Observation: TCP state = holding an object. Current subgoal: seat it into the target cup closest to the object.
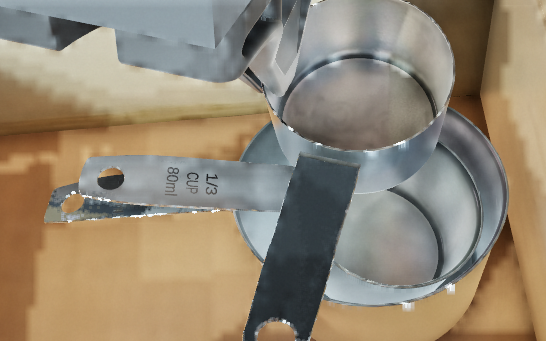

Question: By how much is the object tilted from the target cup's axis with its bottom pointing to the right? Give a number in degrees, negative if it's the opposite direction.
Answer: -2

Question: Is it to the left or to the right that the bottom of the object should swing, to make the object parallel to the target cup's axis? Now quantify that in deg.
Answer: 2° right

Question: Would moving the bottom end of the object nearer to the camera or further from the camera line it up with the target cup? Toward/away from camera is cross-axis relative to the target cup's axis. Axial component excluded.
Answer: Nearer

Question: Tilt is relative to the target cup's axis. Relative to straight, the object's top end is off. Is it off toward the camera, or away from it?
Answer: toward

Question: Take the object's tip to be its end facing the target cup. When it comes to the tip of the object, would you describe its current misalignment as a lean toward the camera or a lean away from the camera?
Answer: Away

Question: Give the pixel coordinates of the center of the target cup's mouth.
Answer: [367, 186]

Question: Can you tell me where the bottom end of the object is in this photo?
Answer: [357, 124]

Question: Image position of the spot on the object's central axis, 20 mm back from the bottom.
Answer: [360, 88]

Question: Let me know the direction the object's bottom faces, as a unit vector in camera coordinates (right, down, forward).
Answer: [0.05, 0.41, 0.91]

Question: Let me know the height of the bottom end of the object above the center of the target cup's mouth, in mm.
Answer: 5

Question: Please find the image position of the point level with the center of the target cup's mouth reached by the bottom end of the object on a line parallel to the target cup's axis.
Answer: [358, 133]
